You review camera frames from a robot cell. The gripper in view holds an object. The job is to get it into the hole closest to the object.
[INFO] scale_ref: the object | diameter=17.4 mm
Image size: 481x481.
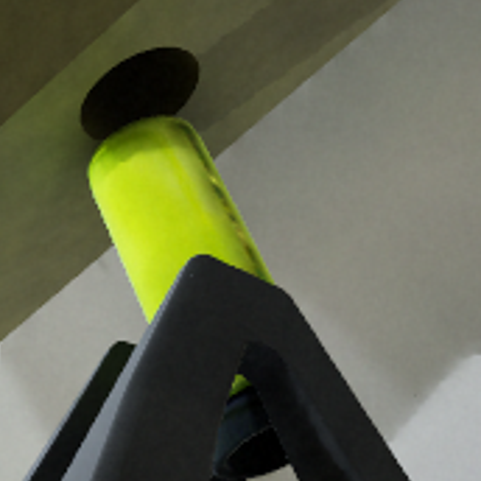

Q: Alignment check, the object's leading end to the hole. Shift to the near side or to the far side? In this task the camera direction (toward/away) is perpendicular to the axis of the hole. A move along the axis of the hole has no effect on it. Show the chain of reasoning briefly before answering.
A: Leading end at [140, 151], hole at [140, 95]
Gap along the axis ≈ 2.2 mm
Pushed straight in, it lands at [133, 140]
Its miss has a component of 34.4 px to the far side
Scale that way ≈ 3.83 px/mm
Offset = 34.4 / 3.83 = 9.0 mm
So: near side
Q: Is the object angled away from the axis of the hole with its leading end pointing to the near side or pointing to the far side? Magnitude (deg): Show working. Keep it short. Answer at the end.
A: Leading end at [140, 151]
30 mm back along its center line: [221, 323]
If it were straight, that would be at [240, 316]
The difference has a component of 3.7 px to the near side
At about 3.02 px/mm, that's 3.7 / 3.02 = 1.2 mm
Its back end leans asin(1.2 / 30) = 2° that way, so its leading end points to the far side
So: far side, 2°
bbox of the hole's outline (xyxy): [79, 47, 199, 141]
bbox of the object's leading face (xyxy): [85, 111, 194, 189]
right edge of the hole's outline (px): [197, 60]
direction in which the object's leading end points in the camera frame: [-0.37, -0.74, 0.56]
